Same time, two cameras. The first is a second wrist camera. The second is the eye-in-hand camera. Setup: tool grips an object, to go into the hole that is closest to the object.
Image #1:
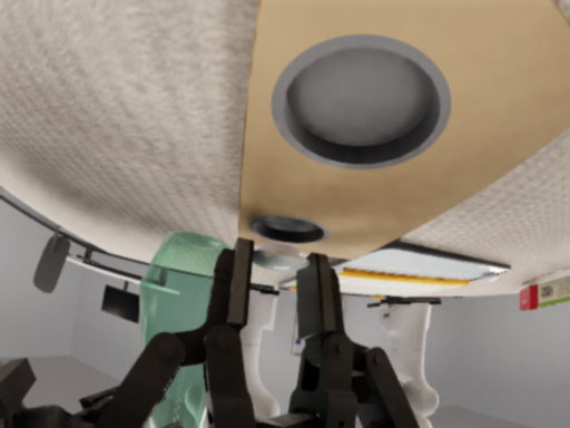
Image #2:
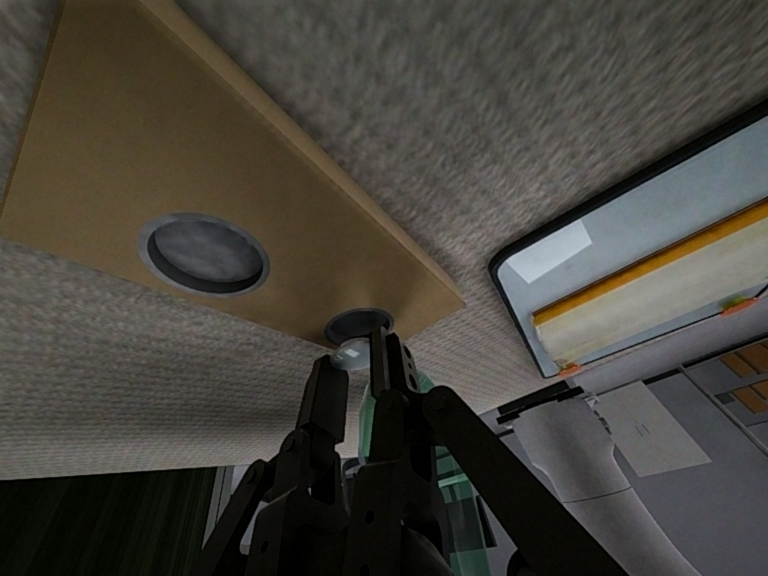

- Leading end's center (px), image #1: (279, 248)
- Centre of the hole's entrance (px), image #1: (289, 231)
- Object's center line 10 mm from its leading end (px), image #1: (276, 269)
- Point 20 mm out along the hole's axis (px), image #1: (284, 272)
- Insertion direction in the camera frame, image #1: [0.11, -0.91, 0.40]
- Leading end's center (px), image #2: (356, 346)
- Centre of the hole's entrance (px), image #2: (360, 329)
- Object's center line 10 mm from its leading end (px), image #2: (359, 364)
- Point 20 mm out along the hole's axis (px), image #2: (365, 362)
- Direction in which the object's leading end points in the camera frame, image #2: [-0.22, -0.75, 0.63]
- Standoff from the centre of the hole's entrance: 9.1 mm
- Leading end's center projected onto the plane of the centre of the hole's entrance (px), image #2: (354, 332)
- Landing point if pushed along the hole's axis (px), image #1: (281, 230)
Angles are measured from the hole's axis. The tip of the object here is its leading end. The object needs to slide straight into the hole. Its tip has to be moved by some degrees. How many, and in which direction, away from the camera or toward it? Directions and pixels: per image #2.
2 degrees, away from the camera.
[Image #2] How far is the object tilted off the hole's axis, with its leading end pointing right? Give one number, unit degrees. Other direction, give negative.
-1
